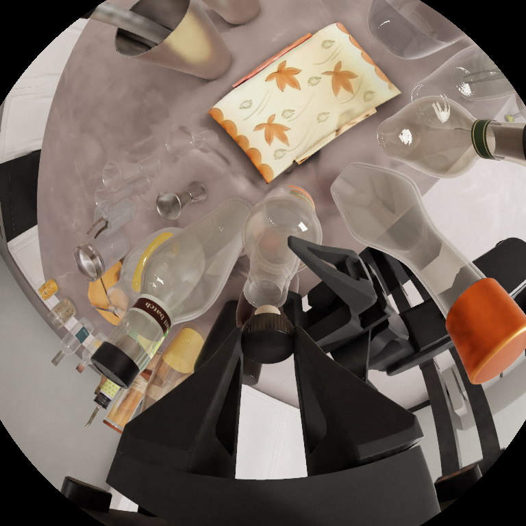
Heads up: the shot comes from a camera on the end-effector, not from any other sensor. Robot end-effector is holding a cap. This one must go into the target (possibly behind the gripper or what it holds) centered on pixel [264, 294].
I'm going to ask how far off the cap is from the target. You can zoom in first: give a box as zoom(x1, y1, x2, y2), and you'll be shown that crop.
zoom(230, 260, 350, 380)
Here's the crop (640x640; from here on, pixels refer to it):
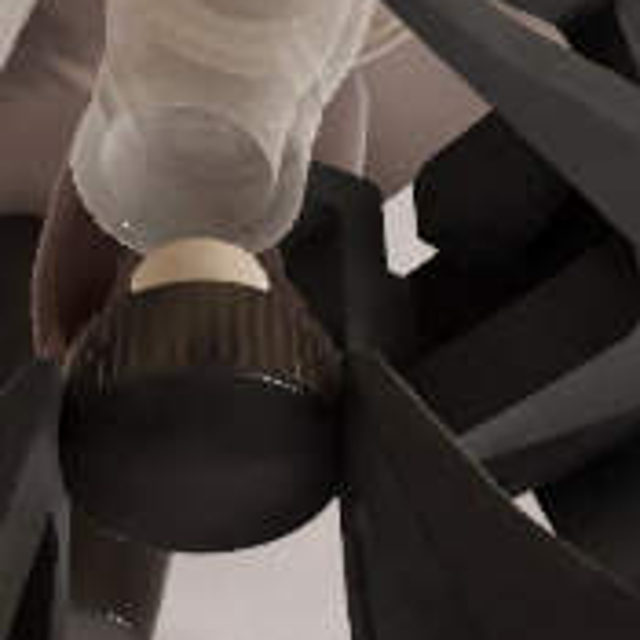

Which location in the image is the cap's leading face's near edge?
(213, 234)

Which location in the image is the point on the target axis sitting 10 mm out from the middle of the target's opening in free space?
(169, 233)

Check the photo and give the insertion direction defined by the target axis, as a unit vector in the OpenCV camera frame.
[0.19, -0.50, 0.85]

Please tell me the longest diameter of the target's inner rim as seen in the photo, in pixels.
181 px

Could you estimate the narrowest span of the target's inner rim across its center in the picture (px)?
138 px

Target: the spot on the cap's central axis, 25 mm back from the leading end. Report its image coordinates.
(203, 454)

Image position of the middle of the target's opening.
(184, 181)

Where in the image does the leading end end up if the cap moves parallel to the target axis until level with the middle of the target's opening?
(225, 181)

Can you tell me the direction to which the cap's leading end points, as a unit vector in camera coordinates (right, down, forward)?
[0.00, -0.44, 0.90]

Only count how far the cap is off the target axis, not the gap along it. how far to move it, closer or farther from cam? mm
farther, 1.7 mm

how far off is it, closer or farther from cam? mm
closer, 1.7 mm

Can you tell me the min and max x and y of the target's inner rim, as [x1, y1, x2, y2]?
[96, 106, 274, 249]

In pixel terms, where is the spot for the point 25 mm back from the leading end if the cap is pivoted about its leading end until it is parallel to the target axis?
(154, 462)

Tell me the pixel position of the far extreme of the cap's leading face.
(185, 336)

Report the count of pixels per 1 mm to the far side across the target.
6.1

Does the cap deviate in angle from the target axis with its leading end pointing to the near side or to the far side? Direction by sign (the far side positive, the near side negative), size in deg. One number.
6

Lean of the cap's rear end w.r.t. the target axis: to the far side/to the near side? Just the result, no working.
near side

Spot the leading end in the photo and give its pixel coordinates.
(199, 287)

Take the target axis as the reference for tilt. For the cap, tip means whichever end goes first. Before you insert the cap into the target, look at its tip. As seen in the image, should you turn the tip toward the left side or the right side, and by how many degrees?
The right side, 10 degrees

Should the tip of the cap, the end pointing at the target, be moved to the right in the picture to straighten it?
Yes
